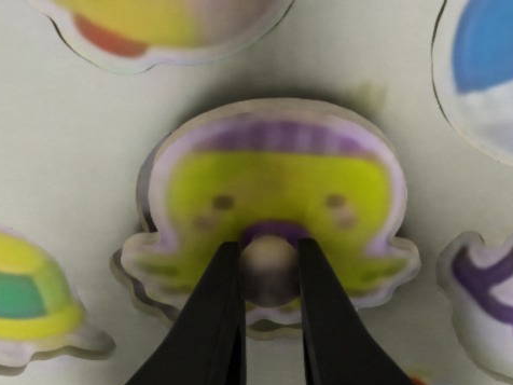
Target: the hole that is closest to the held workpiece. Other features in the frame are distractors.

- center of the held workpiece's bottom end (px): [273, 230]
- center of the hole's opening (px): [248, 246]
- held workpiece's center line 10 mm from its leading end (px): [274, 268]
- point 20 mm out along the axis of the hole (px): [245, 301]
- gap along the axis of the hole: 11.3 mm
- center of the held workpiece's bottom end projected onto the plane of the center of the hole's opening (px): [272, 203]
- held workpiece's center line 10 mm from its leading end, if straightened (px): [273, 257]

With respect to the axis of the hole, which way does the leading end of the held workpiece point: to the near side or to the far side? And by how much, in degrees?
15.1° to the near side

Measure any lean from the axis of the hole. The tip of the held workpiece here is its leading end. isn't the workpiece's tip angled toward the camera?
yes

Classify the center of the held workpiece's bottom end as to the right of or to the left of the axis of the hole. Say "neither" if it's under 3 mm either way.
right

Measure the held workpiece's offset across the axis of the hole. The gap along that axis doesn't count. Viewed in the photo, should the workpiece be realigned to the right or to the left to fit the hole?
Left

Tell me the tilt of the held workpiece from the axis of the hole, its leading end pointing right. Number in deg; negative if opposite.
-0.9

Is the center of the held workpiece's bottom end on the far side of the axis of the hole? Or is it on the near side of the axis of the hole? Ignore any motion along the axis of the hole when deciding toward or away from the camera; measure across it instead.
near side

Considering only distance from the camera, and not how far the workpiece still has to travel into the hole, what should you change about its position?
Move it farther from the camera
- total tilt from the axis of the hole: 15.1°
